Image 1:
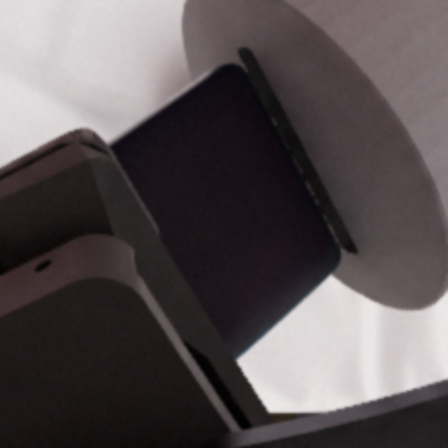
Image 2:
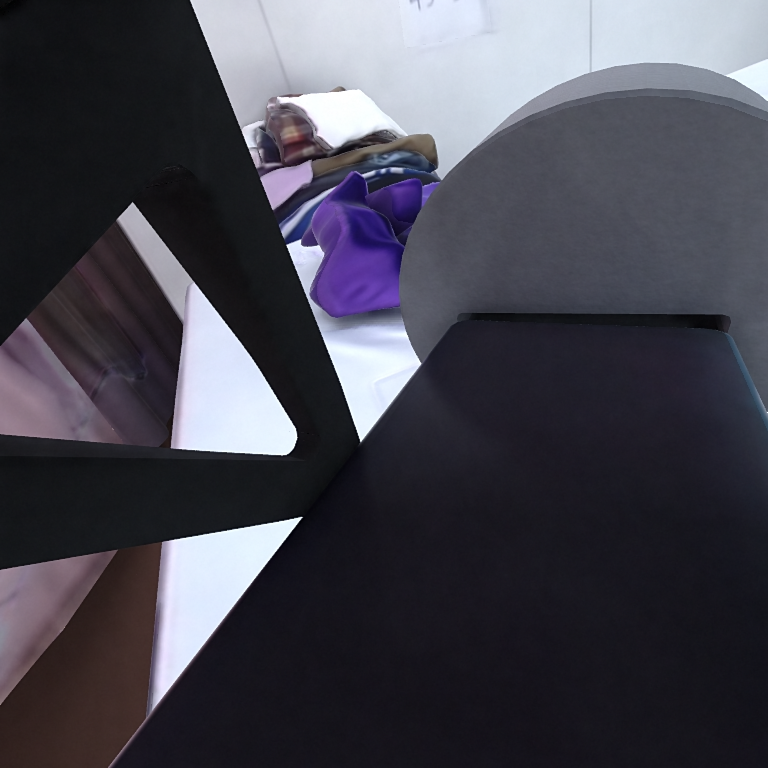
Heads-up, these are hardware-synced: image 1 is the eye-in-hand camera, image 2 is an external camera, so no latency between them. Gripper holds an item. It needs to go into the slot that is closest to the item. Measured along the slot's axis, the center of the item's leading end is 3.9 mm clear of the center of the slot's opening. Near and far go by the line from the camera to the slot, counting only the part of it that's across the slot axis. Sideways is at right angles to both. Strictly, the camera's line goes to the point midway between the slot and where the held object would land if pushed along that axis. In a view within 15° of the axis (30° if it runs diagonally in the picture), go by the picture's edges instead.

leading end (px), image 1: (290, 163)
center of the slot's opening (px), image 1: (300, 155)
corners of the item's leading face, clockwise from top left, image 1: (228, 63), (244, 61), (346, 255), (329, 252)
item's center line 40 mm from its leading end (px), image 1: (187, 247)
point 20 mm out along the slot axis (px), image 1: (246, 194)
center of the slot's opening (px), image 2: (572, 326)
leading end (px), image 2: (571, 334)
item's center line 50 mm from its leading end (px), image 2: (547, 439)
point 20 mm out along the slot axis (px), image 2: (564, 367)
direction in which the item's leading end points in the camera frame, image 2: [0.45, -0.53, 0.72]
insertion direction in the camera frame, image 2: [0.42, -0.64, 0.64]
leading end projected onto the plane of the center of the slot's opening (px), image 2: (572, 326)
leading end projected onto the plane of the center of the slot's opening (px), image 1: (300, 155)
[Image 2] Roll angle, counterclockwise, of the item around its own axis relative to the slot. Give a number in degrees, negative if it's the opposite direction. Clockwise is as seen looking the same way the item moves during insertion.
-1
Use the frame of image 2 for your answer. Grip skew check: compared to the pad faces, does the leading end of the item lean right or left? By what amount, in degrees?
0 deg
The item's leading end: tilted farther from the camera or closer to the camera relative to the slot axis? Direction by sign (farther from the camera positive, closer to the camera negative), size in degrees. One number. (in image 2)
8
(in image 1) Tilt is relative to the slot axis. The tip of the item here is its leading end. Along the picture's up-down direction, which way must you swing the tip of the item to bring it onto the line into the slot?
Downward
